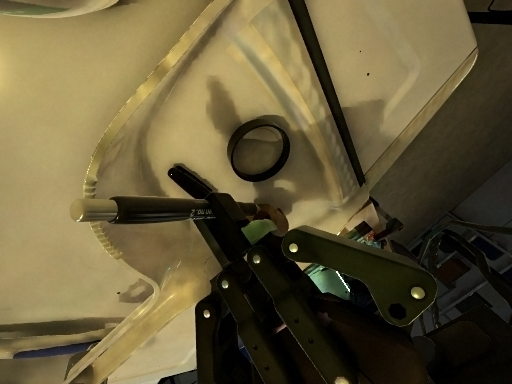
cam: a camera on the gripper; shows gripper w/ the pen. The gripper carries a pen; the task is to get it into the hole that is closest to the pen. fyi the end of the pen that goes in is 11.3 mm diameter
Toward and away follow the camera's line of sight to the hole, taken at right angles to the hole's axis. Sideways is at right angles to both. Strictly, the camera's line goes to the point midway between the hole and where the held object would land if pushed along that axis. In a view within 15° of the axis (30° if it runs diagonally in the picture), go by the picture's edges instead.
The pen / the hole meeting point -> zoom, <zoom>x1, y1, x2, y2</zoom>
<zoom>190, 150, 290, 250</zoom>
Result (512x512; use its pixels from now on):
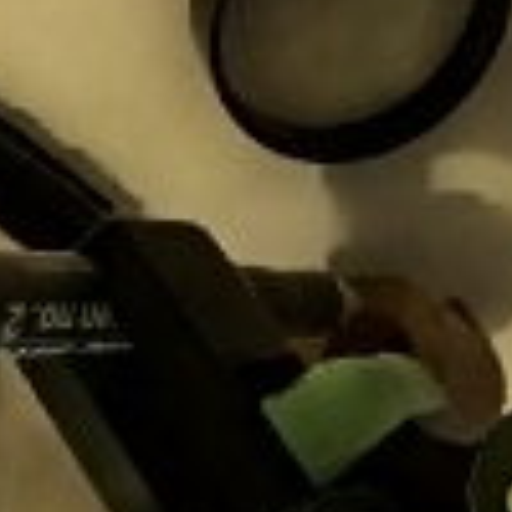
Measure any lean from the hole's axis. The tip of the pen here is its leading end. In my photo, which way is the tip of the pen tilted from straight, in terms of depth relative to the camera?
Away from the camera
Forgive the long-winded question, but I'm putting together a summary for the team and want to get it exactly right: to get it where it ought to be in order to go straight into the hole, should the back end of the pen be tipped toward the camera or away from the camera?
Away
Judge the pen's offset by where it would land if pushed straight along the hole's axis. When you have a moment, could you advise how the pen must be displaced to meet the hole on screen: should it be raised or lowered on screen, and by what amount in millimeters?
Lowered, 7 mm
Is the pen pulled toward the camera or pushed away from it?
pushed
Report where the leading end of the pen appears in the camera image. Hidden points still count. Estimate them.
(355, 303)
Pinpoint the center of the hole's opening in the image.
(366, 356)
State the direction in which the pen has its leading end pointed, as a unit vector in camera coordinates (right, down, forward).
[0.38, 0.07, 0.92]
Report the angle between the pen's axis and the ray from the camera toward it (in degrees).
21.5
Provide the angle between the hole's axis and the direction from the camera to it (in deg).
23.6
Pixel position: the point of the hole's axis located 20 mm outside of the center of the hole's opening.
(322, 334)
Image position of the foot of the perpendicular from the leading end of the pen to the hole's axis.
(360, 352)
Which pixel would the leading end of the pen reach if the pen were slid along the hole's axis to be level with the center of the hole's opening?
(362, 307)
